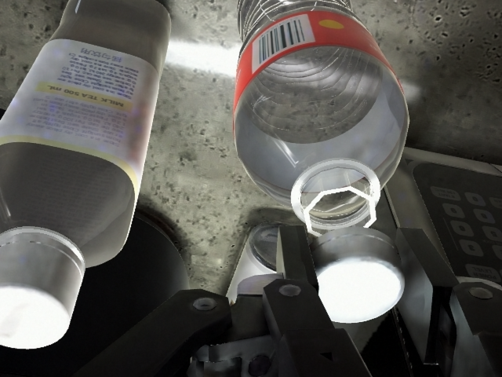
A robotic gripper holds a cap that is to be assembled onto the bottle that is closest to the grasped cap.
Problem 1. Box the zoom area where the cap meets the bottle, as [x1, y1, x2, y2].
[290, 140, 480, 330]
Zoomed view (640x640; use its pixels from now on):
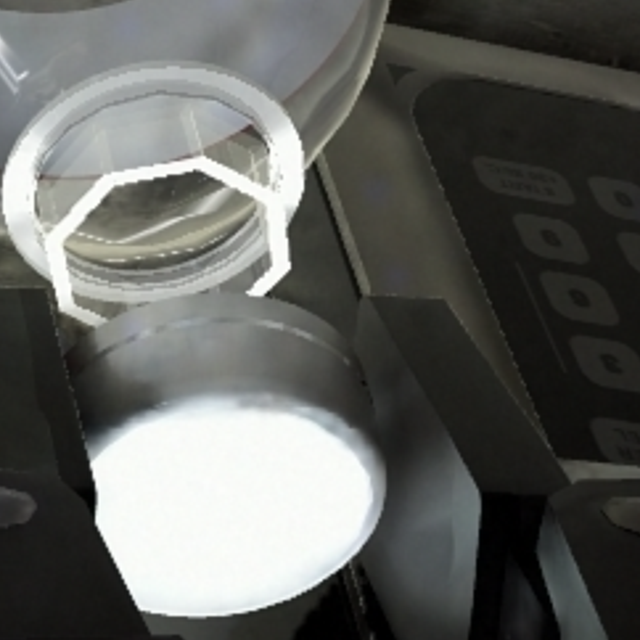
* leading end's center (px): (198, 412)
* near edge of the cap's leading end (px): (169, 292)
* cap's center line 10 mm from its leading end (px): (216, 501)
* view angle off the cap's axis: 46°
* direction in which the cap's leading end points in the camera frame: [-0.01, -0.61, 0.79]
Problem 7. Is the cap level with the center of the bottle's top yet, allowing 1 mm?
no
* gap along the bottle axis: 17.8 mm
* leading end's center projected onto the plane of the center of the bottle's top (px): (165, 274)
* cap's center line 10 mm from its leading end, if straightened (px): (219, 501)
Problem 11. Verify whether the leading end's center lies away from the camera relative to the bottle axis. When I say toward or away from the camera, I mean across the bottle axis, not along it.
yes
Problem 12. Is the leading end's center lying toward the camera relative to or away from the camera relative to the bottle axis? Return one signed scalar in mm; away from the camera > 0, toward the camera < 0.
2.1
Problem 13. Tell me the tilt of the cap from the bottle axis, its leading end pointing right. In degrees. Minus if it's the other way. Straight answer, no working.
1
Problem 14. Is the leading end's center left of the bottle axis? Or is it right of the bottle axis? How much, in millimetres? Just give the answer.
left, 0.7 mm
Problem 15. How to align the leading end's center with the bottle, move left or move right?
right
